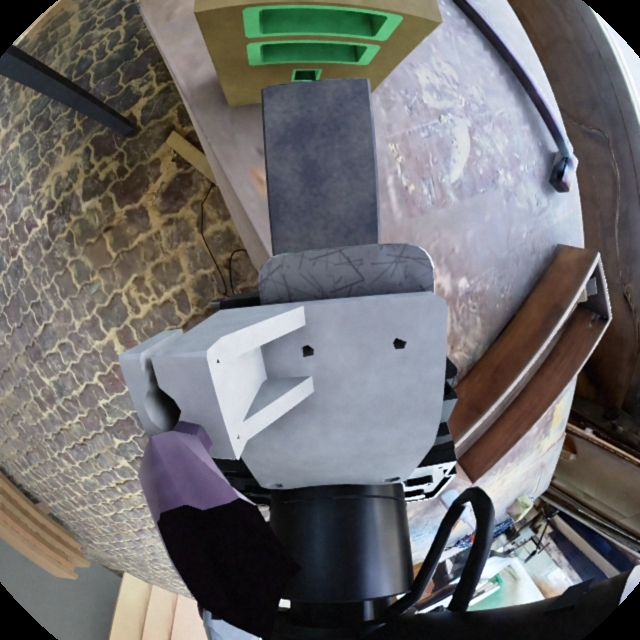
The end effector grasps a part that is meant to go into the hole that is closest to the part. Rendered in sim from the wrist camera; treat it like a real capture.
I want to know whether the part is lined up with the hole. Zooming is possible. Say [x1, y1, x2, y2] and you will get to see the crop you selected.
[140, 0, 500, 360]
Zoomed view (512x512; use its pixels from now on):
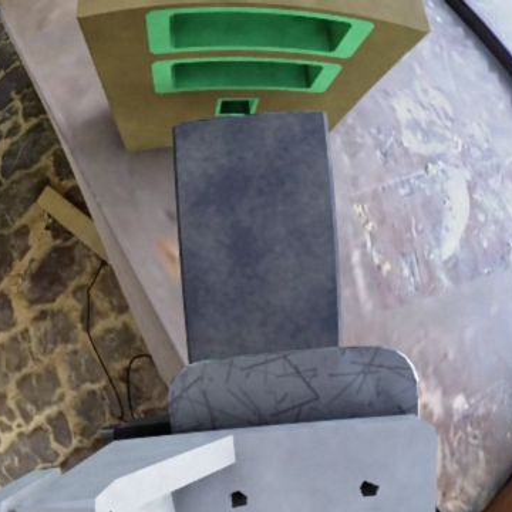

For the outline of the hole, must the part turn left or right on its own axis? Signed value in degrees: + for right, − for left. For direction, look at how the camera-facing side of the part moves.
13.8

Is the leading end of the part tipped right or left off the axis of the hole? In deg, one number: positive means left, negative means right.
-0.7

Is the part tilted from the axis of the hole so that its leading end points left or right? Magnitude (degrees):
0.7° right

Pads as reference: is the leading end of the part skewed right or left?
right

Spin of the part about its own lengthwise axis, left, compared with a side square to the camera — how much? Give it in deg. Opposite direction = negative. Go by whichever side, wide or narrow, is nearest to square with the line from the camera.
3.5

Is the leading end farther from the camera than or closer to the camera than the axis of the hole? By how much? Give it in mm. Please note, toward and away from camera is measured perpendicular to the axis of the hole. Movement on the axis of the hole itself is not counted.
0.2 mm farther
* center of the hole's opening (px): (245, 74)
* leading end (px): (250, 122)
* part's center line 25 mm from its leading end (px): (254, 177)
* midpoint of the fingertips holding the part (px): (273, 481)
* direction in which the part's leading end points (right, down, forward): [-0.06, -0.93, -0.36]
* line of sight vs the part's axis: 64.0°
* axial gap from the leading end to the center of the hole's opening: 25.2 mm
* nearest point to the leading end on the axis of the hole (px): (250, 122)
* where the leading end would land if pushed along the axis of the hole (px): (245, 74)
